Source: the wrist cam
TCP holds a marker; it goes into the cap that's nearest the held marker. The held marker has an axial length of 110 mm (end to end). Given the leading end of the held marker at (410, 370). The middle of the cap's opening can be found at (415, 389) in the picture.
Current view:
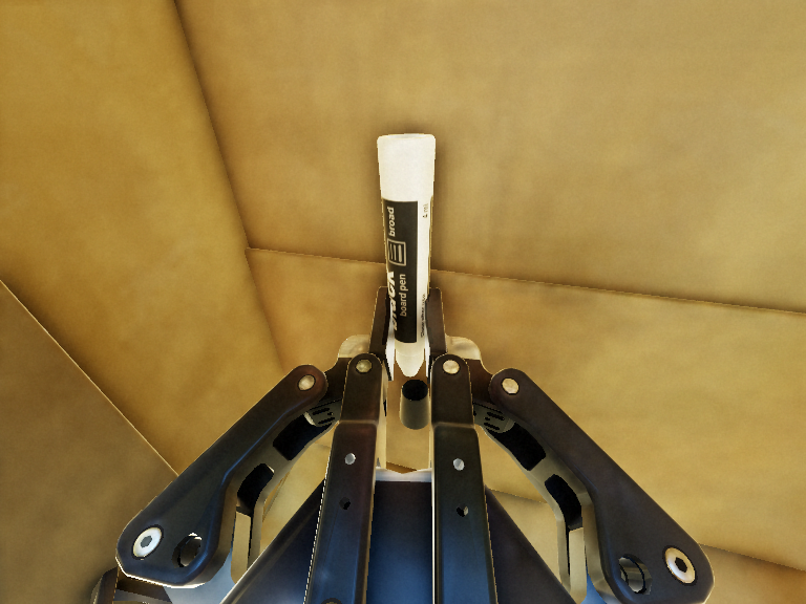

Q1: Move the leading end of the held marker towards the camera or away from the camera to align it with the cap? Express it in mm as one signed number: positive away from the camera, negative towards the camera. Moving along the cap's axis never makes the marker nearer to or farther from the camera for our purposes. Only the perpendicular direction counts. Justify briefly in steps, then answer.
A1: Leading end at (410, 370), cap at (415, 389)
Gap along the axis ≈ 12.8 mm
Pushed straight in, it lands at (410, 386)
Its miss has a component of 3.3 px away from the camera
Scale that way ≈ 1.43 px/mm
Offset = 3.3 / 1.43 = 2.3 mm
Answer: -2.3

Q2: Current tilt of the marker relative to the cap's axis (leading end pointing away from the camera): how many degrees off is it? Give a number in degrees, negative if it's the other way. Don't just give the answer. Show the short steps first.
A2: If it were straight, the marker would be seen about 43° from end-on
It's seen about 41° from end-on
Its rear end leans 43 - 41 = 2° towards the camera, so its leading end points away from the camera
Answer: 2

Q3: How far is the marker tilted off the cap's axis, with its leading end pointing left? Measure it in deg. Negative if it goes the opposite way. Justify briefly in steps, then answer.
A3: Leading end at (410, 370)
50 mm back along its center line: (408, 293)
If it were straight, that would be at (408, 292)
The difference has a component of 0.4 px right
At about 2.27 px/mm, that's 0.4 / 2.27 = 0.2 mm
Its rear end leans asin(0.2 / 50) = 0° that way
Answer: 0
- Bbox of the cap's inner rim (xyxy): [402, 379, 428, 400]
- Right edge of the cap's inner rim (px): (428, 389)
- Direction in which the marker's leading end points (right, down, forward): [0.03, 0.82, 0.58]
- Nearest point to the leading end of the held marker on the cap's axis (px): (414, 374)
